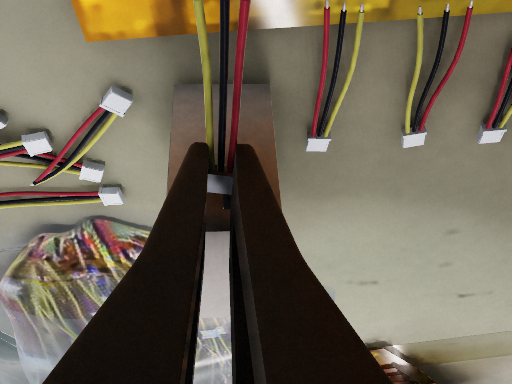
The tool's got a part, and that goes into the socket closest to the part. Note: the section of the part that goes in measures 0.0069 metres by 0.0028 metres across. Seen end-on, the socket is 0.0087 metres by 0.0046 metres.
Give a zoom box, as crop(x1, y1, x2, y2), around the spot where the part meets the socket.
crop(140, 50, 350, 260)
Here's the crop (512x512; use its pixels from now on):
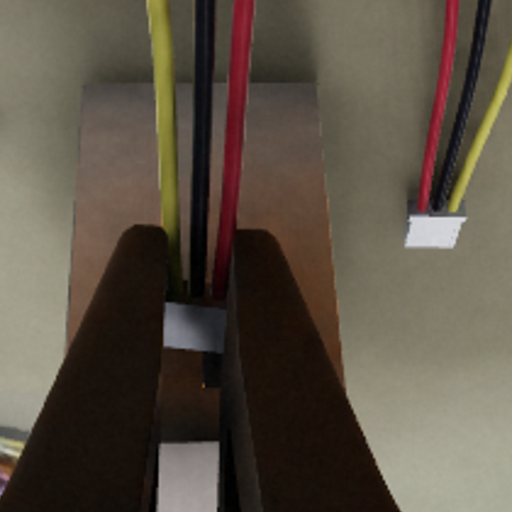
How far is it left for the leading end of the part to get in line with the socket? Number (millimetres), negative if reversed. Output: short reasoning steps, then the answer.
Leading end at (193, 339), socket at (250, 366)
Gap along the axis ≈ 5.9 mm
Pushed straight in, it lands at (194, 379)
Its miss has a component of 55.4 px left
Scale that way ≈ 11.18 px/mm
Offset = 55.4 / 11.18 = 5.0 mm
Final answer: -5.0
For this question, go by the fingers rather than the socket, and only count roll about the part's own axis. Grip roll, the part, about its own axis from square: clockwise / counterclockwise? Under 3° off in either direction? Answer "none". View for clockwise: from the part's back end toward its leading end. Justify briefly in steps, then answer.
Across its leading end, its midline runs from (157, 335) to (229, 343)
Square in the fingers, that would run from (156, 338) to (229, 341)
So it's rolled about 5° clockwise
Final answer: Clockwise
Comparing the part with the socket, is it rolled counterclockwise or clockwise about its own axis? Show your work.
Across its leading end, its midline runs from (157, 335) to (229, 343)
Matched to the socket, that would run from (156, 338) to (229, 340)
So it's rolled about 7° clockwise
Final answer: Clockwise
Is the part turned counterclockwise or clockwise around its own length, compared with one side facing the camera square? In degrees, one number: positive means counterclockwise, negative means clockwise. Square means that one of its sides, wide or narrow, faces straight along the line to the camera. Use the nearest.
-3
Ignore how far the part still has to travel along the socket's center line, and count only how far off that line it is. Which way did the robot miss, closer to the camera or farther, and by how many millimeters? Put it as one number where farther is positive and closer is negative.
-1.4 mm
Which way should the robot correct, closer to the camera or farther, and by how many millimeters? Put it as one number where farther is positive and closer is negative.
+1.4 mm
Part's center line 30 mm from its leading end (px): (213, 68)
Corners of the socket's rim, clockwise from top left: (201, 346), (297, 344), (300, 386), (202, 388)
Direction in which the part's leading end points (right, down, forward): [-0.10, 0.60, 0.80]
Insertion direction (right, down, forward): [-0.04, 0.59, 0.80]
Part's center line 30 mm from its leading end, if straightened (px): (183, 68)
